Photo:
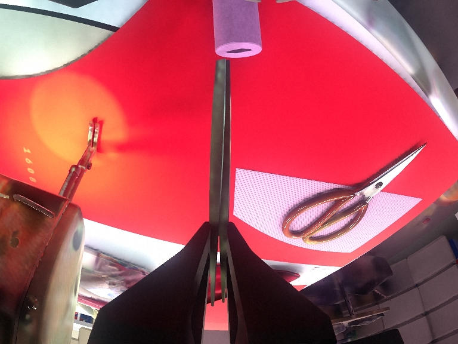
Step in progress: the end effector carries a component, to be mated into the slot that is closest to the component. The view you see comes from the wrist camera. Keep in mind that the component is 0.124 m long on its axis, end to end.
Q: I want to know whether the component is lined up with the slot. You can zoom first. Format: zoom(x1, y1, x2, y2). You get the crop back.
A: zoom(170, 30, 280, 140)
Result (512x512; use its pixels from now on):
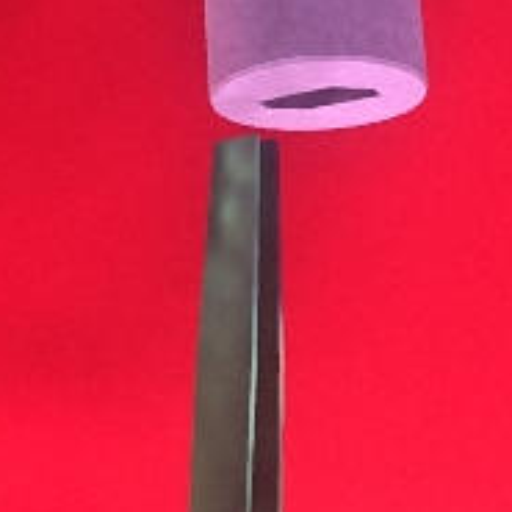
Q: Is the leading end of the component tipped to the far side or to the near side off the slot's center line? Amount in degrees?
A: 9° to the far side
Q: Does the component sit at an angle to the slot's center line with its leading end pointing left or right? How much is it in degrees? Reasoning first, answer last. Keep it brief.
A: Leading end at (246, 139)
30 mm back along its center line: (237, 414)
If it were straight, that would be at (262, 419)
The difference has a component of 22.7 px left
At about 9.89 px/mm, that's 22.7 / 9.89 = 2.3 mm
Its back end leans asin(2.3 / 30) = 4° that way, so its leading end points right
So: 4° right
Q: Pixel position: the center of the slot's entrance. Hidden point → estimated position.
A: (319, 98)
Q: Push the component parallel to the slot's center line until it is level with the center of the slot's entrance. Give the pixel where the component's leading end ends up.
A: (243, 100)
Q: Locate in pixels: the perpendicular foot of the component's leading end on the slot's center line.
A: (321, 136)
